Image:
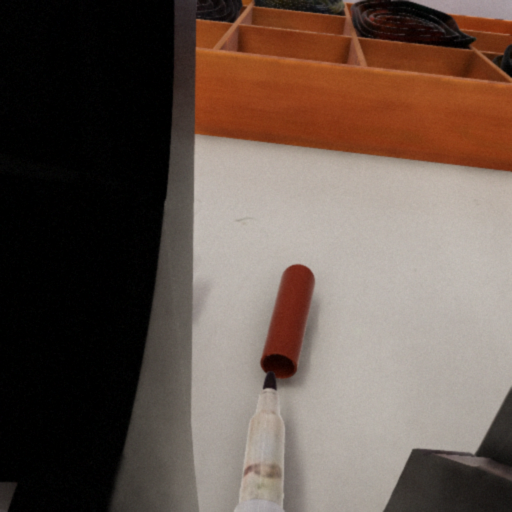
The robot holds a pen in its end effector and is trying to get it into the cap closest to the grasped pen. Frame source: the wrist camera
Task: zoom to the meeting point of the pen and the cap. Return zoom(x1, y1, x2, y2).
zoom(130, 220, 400, 490)
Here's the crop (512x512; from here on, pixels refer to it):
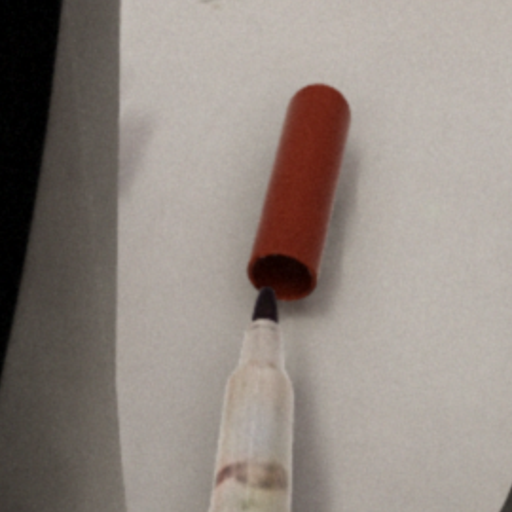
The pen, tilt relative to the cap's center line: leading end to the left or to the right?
Left
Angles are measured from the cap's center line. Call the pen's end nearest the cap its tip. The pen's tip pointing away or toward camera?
away
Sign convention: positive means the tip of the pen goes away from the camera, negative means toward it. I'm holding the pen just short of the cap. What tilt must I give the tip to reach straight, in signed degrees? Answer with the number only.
-4
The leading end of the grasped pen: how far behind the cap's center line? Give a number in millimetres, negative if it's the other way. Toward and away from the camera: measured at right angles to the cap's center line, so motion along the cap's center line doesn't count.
-11.3
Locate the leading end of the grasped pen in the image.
[267, 288]
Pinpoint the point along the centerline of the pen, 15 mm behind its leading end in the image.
[260, 381]
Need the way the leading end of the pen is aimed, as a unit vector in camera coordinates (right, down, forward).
[0.08, -0.55, 0.83]
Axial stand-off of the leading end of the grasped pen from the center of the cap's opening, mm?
12.4 mm
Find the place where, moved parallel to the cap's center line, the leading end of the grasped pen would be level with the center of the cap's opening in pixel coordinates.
[283, 223]
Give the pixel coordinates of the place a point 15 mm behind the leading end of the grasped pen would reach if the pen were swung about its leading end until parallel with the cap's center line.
[244, 382]
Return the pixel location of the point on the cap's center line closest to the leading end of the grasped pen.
[266, 343]
